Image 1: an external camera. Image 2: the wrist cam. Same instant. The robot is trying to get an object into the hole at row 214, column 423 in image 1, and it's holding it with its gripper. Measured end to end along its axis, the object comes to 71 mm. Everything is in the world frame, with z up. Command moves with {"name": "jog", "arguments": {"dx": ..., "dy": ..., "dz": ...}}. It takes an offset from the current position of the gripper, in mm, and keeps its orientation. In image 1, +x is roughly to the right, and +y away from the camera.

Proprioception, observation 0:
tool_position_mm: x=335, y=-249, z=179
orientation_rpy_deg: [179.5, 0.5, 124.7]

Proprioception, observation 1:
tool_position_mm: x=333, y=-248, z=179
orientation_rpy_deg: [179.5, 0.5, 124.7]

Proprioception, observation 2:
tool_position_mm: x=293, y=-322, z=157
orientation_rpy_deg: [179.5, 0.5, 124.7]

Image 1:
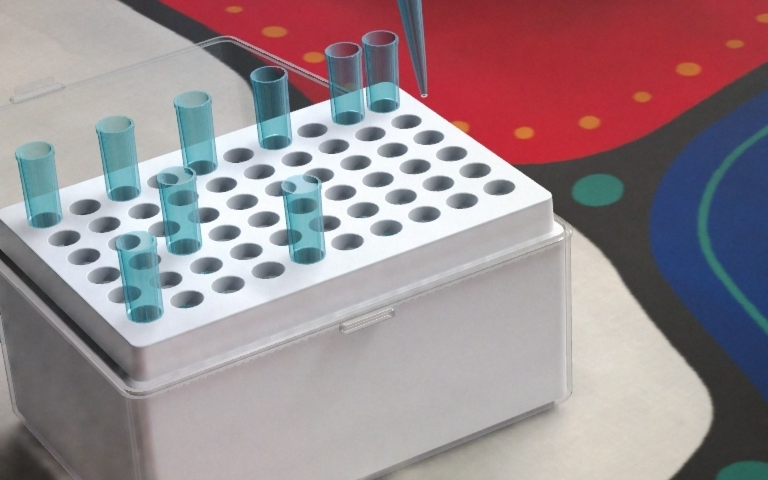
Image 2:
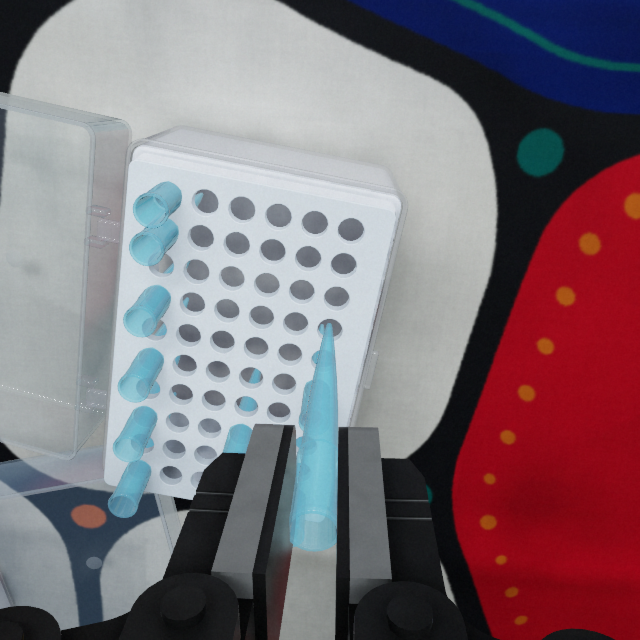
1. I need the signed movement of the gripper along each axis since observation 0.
x=-42, y=-73, z=-22
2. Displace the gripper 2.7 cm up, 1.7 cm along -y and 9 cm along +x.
{"name": "jog", "arguments": {"dx": 90, "dy": -17, "dz": 27}}
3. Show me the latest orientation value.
[179.5, 0.5, 124.7]
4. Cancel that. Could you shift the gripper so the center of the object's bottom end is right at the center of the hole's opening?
{"name": "jog", "arguments": {"dx": -2, "dy": -3, "dz": -29}}
